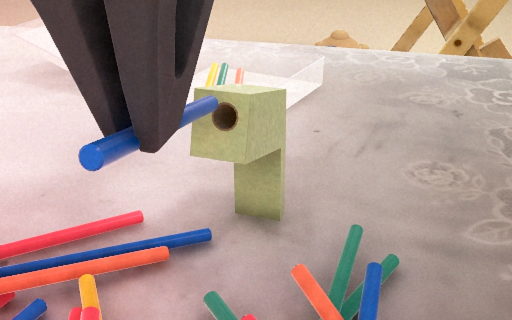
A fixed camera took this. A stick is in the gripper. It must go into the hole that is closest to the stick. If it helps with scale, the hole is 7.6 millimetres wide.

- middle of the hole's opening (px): [224, 116]
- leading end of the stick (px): [210, 103]
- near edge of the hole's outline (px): [236, 114]
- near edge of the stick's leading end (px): [218, 101]
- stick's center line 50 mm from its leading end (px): [145, 133]
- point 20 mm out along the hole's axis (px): [197, 123]
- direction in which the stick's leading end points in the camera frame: [0.20, -0.21, 0.95]
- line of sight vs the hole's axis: 22.3°
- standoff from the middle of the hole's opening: 6.4 mm
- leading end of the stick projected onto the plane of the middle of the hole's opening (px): [219, 102]
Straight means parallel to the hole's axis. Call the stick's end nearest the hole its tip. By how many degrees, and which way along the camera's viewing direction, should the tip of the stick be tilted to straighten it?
6.2° toward the camera
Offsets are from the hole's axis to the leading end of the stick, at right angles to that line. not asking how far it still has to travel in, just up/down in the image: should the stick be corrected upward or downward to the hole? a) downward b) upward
a
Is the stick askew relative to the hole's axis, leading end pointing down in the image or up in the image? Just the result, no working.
up
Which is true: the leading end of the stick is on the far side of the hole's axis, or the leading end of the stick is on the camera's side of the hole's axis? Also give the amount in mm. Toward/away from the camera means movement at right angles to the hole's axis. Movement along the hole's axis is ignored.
far side, 0.9 mm
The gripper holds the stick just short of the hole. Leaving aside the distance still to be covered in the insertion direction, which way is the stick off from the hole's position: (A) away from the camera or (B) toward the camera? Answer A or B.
A
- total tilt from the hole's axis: 7.8°
